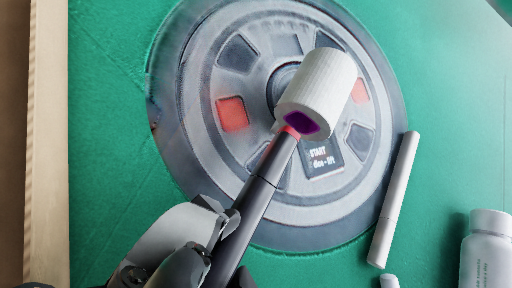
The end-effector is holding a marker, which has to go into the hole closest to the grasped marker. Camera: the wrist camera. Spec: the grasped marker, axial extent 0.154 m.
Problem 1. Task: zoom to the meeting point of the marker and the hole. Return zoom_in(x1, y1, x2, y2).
zoom_in(200, 70, 350, 220)
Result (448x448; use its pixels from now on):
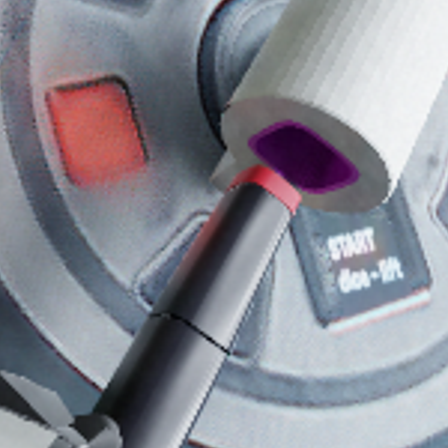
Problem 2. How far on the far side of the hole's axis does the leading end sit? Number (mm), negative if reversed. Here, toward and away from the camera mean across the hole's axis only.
-2
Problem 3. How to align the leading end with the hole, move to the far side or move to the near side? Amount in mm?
2 mm to the far side
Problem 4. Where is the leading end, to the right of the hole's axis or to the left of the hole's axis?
Left
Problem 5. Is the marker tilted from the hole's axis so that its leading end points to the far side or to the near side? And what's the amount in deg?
2° to the far side
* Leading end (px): (268,184)
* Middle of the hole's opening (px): (301,159)
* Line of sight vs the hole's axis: 59°
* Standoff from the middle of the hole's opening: 10 mm
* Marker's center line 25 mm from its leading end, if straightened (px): (214,286)
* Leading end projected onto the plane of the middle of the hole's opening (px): (288,148)
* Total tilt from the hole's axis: 2°
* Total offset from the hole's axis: 4 mm
